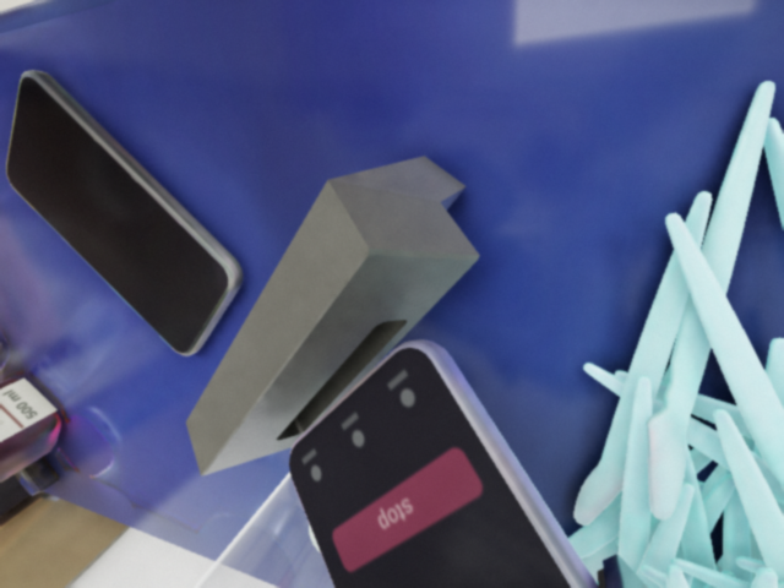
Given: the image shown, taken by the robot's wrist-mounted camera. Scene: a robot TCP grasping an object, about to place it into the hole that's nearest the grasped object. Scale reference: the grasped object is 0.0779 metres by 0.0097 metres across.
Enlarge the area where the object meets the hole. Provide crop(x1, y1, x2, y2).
crop(120, 128, 580, 588)
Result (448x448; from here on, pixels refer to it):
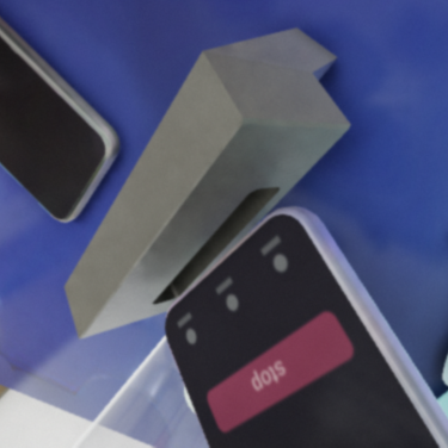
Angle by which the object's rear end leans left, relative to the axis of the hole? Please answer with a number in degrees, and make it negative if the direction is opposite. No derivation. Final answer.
-1
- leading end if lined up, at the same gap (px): [218, 273]
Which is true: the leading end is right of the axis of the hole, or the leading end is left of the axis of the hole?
right
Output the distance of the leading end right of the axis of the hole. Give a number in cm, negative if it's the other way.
0.34
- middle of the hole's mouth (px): [208, 253]
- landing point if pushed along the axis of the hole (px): [212, 239]
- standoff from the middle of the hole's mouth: 0.86 cm
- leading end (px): [223, 260]
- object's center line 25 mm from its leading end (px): [257, 328]
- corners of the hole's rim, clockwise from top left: [252, 189], [283, 186], [178, 297], [149, 306]
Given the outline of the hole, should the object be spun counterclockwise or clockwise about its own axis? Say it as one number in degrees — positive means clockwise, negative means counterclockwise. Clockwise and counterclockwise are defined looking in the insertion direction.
-8
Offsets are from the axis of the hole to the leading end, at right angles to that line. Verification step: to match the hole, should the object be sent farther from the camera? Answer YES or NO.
YES
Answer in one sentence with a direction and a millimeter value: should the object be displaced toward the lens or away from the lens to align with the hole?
It should be displaced 11.8 mm away from the lens.
